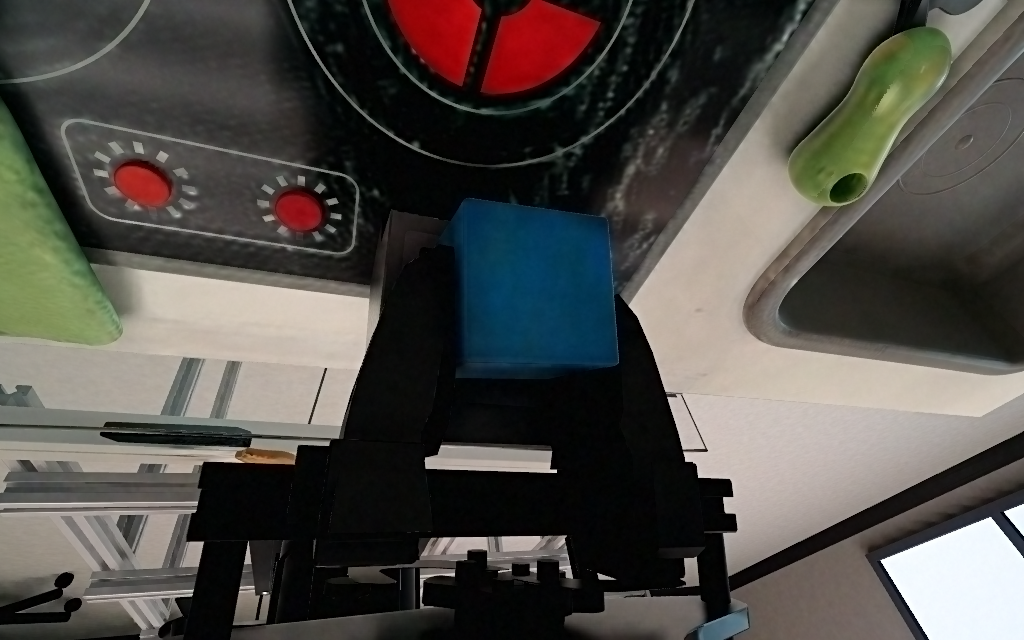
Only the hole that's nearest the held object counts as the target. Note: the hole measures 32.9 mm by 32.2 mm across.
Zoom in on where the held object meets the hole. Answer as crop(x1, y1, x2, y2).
crop(340, 190, 590, 440)
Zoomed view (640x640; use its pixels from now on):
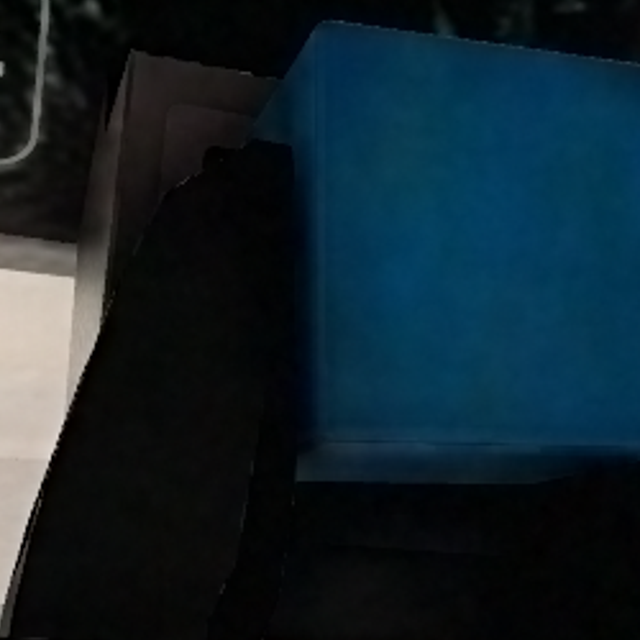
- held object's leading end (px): (387, 325)
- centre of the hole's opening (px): (363, 334)
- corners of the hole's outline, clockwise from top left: (204, 144), (526, 200), (518, 518), (171, 492)
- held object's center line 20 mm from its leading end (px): (468, 272)
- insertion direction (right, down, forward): [-0.36, 0.21, 0.91]
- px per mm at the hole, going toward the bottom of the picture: 10.4
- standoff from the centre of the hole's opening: 2 mm
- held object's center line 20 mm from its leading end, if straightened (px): (468, 271)
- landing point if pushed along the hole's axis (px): (379, 330)
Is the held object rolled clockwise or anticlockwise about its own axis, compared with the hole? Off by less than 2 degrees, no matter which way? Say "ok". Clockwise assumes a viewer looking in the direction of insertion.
anticlockwise
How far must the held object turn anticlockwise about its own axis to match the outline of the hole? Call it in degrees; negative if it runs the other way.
-4.2
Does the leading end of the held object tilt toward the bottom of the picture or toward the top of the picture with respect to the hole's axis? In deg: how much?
0.3 degrees up
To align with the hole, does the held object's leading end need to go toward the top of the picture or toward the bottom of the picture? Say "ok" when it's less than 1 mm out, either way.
ok
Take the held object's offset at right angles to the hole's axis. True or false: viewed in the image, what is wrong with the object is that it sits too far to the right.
True
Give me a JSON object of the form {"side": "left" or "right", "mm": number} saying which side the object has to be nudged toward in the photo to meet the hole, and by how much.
{"side": "left", "mm": 2}
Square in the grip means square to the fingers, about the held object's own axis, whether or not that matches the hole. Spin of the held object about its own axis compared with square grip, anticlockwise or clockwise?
anticlockwise
